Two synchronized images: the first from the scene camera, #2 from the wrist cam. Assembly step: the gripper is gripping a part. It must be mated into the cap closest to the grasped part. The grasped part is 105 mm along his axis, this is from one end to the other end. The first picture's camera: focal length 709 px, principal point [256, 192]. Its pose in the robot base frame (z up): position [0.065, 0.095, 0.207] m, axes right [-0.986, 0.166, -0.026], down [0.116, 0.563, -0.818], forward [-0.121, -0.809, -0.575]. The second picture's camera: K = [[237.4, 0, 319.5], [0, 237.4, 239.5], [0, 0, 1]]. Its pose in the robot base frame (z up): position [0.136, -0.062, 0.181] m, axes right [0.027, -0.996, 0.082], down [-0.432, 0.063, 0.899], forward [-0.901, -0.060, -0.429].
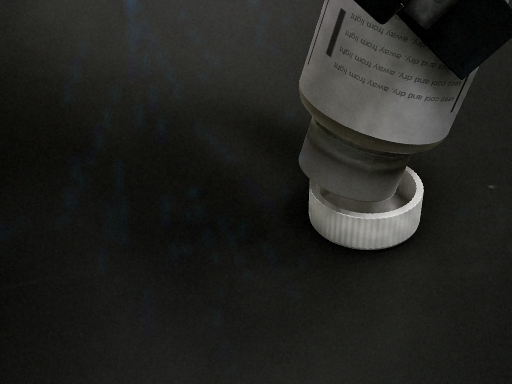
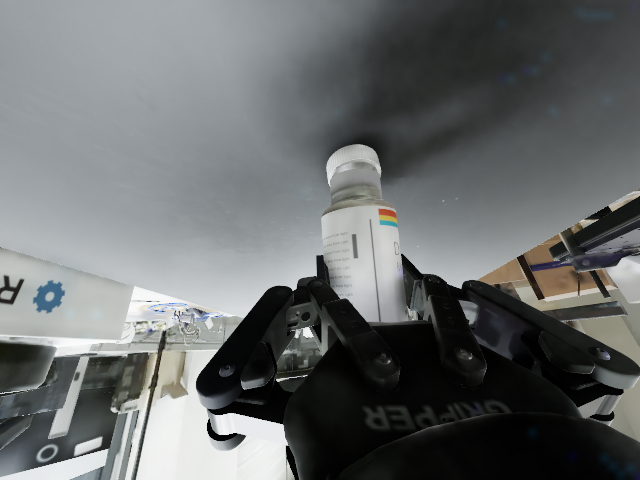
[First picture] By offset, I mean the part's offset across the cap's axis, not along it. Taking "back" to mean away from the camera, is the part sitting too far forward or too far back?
too far forward

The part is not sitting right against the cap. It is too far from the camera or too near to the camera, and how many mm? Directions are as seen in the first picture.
Too near to the camera, by 4.7 mm.

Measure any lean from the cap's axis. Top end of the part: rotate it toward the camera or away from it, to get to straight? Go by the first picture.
Toward

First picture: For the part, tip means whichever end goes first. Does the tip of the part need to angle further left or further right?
Further right

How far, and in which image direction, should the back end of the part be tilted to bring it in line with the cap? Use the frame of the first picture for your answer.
16° to the left

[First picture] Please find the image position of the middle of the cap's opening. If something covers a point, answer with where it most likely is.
[366, 183]

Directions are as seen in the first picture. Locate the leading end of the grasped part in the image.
[347, 171]

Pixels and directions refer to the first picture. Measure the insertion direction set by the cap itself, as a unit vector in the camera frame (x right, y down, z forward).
[0.03, 0.82, 0.57]

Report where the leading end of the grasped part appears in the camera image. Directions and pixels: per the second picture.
[354, 179]

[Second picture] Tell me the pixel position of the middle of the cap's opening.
[354, 178]

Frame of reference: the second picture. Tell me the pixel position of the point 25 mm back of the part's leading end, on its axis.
[357, 214]

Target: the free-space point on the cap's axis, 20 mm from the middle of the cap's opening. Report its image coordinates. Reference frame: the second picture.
[358, 200]

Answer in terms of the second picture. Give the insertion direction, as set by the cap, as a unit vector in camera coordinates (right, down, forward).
[-0.08, -0.90, 0.43]

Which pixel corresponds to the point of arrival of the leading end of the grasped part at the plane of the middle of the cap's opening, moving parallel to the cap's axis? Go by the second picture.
[352, 171]

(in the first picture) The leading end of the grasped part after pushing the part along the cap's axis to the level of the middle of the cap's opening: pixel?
[346, 190]

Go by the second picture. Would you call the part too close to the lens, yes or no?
Yes
